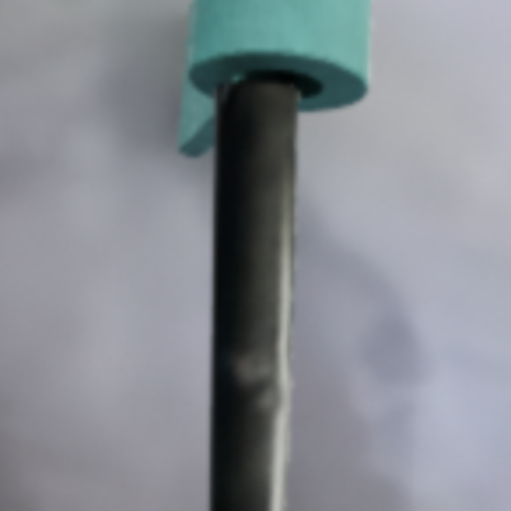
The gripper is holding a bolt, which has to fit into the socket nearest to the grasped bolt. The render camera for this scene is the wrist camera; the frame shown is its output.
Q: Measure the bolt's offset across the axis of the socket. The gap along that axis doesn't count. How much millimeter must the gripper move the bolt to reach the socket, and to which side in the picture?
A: 4 mm to the right
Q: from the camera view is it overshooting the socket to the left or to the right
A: to the left
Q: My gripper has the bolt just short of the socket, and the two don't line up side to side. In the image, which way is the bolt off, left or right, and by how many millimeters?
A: Left, 4 mm
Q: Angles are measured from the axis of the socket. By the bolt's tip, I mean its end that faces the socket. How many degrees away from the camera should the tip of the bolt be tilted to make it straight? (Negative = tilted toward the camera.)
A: 10°
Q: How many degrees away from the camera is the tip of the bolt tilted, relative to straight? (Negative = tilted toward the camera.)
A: -10°
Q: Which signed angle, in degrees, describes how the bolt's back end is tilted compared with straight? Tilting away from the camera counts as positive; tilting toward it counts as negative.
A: +10°
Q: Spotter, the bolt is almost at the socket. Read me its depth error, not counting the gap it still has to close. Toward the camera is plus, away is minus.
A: +4 mm
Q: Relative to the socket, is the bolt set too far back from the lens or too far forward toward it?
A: Too far forward toward the lens, 4 mm.
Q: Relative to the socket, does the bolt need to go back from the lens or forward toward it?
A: Back from the lens, 4 mm.
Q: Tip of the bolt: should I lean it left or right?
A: Right.
